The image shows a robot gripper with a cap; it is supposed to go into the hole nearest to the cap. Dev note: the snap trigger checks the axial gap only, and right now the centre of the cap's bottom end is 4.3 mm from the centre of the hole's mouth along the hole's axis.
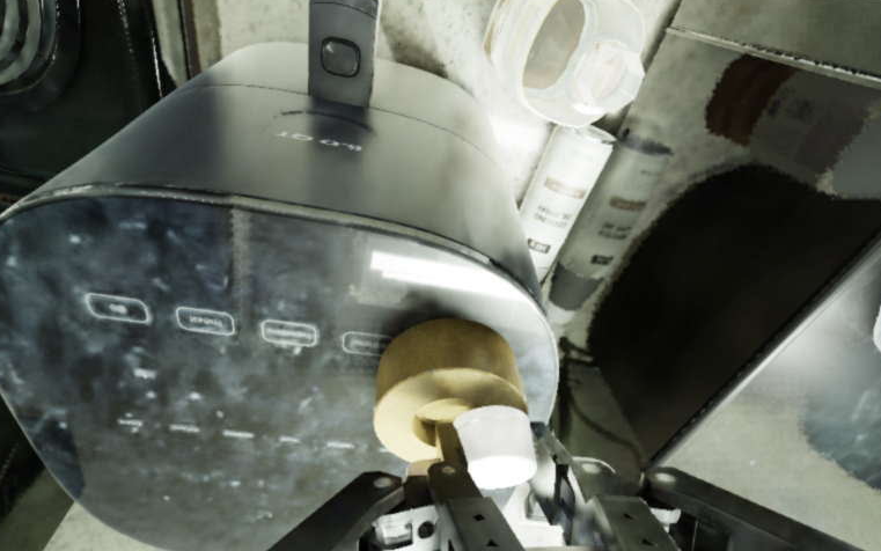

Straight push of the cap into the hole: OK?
No. Tilt the cap's tail end 10.1° towards the camera, pivoting on its leading end. Shift the cap 15.0 mm left and 2.7 mm away from the camera. Then guide it straight in.
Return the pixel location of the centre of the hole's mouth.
(450, 425)
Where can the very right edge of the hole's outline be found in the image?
(490, 421)
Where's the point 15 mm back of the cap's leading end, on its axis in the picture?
(495, 462)
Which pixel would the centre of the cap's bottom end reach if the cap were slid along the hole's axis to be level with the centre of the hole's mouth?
(488, 416)
